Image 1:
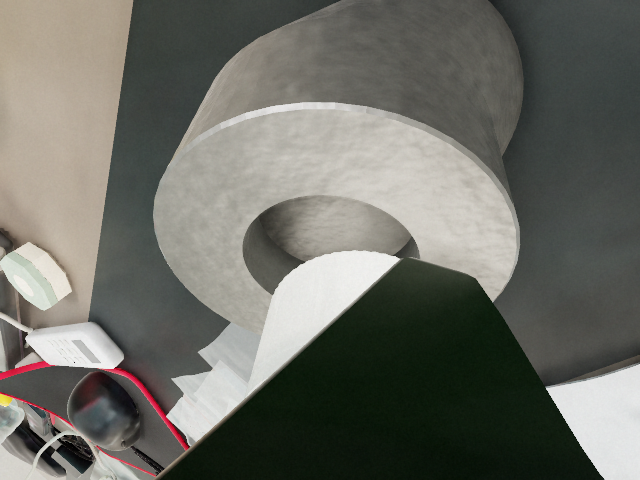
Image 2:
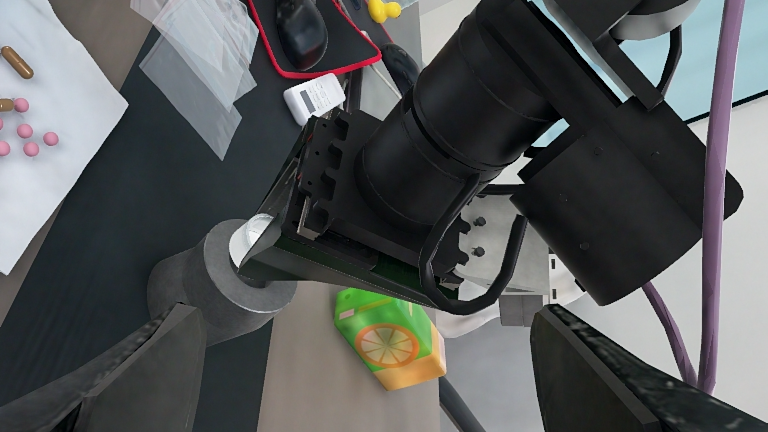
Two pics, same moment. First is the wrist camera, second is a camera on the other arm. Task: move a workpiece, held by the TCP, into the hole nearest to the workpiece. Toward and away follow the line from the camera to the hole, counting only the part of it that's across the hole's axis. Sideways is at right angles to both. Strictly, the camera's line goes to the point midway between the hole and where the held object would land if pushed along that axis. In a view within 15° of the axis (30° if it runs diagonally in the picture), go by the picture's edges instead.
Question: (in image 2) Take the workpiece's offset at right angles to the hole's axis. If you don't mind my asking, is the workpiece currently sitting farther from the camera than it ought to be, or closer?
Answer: closer
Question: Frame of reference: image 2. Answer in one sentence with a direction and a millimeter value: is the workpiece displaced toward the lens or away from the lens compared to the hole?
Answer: It is displaced 3 mm toward the lens.
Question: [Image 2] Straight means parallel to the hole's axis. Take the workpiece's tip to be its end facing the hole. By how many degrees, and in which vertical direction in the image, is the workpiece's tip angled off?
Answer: 5° up
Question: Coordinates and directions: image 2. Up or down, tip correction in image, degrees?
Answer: Down 5°
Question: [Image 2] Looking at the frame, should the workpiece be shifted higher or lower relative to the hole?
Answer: Lower
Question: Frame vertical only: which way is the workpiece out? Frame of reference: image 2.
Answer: Toward the top
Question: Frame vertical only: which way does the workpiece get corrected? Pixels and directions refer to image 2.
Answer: Toward the bottom
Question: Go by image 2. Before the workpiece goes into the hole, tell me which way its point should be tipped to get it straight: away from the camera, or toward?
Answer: Toward
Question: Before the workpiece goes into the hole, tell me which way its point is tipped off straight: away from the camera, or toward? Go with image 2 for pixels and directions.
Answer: Away
